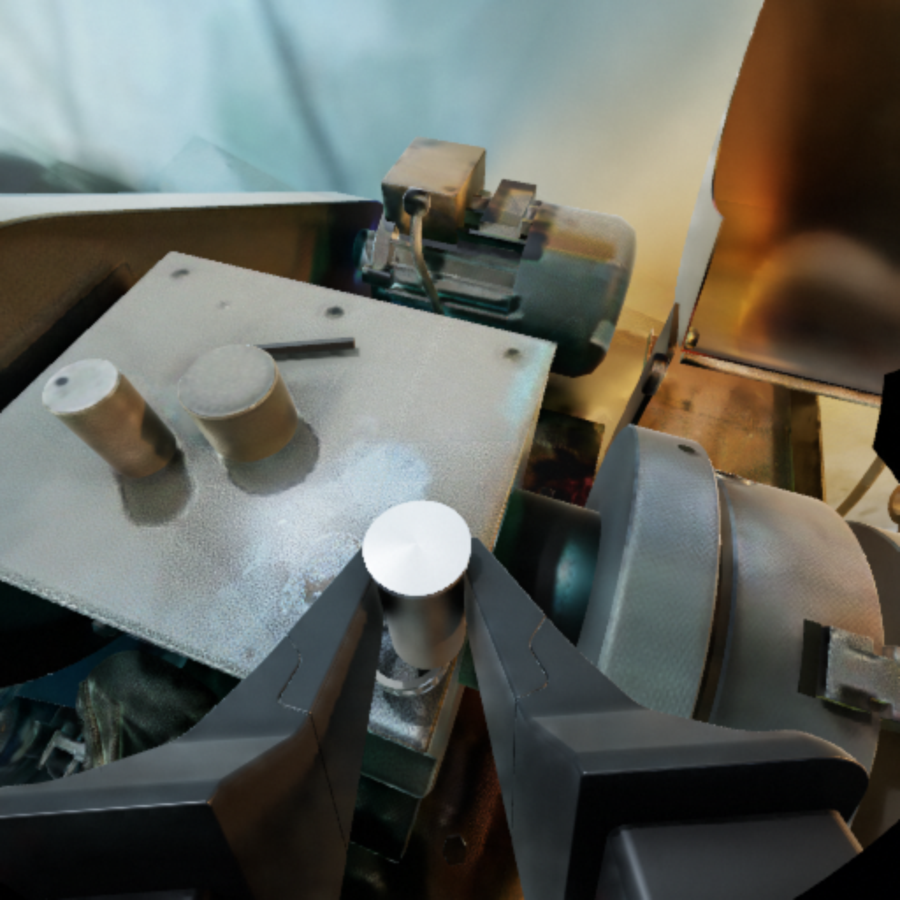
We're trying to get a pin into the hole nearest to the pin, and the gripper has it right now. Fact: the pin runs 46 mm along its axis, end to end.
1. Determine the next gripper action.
Swing the pin's top 8 degrees down in the image, pivoting on its leading end. Move the pin 6.3 mm left and 1.8 mm down in the image. Then slide it straight in.

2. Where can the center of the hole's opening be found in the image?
(405, 640)

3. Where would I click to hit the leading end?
(428, 631)

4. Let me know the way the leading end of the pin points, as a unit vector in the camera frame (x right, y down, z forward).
[0.02, 0.66, 0.75]

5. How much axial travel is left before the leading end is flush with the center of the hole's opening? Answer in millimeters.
Hard to tell when looking along the axis: roughly 0 to 4 mm. A side view would settle it.

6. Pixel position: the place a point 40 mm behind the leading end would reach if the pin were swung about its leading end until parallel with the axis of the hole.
(419, 584)

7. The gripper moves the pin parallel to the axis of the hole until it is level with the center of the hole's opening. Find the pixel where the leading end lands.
(428, 633)

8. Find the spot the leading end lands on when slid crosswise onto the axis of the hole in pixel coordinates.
(404, 638)
